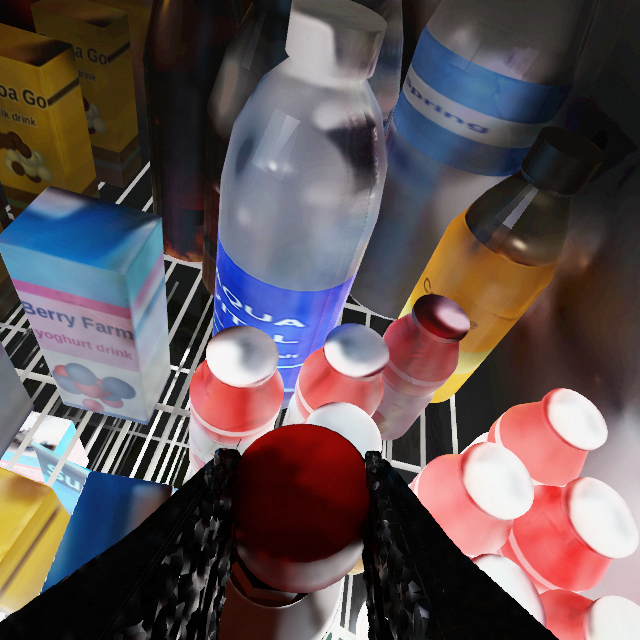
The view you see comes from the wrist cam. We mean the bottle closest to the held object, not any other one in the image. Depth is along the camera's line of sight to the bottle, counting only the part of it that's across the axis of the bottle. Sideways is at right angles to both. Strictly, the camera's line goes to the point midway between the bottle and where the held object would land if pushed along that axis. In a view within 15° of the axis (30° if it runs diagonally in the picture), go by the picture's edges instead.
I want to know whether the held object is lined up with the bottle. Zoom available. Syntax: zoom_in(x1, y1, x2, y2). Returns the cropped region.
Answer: zoom_in(140, 370, 410, 640)
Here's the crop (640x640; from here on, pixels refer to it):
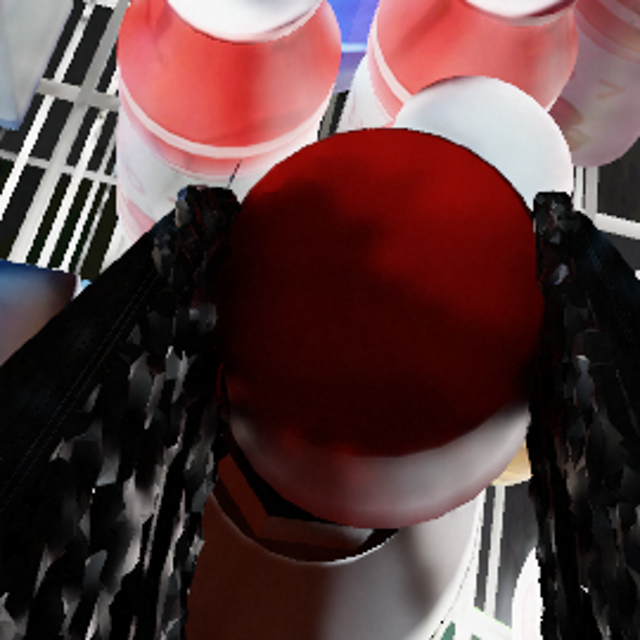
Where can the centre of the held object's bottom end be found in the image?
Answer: [383, 344]
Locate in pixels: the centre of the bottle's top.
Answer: [338, 383]
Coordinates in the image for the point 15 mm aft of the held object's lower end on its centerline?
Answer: [383, 274]
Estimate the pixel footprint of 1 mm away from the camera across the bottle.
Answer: 10.8
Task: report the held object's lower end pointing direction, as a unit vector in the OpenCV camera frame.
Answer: [-0.03, 0.71, 0.71]
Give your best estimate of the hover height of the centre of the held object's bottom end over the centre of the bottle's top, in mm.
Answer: 5 mm
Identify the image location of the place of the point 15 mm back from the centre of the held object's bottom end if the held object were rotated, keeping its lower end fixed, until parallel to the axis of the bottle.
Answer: [415, 289]
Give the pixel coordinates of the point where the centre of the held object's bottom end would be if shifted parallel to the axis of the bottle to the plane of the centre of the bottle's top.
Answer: [373, 360]
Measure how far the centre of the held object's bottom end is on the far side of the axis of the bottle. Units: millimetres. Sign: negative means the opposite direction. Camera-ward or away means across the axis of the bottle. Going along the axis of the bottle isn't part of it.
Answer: 4
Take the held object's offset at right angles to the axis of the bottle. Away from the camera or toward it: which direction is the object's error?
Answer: Away from the camera.
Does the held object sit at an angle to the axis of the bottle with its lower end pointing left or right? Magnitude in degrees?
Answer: right, 11.6°
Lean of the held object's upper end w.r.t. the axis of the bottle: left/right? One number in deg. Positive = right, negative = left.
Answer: -11.6
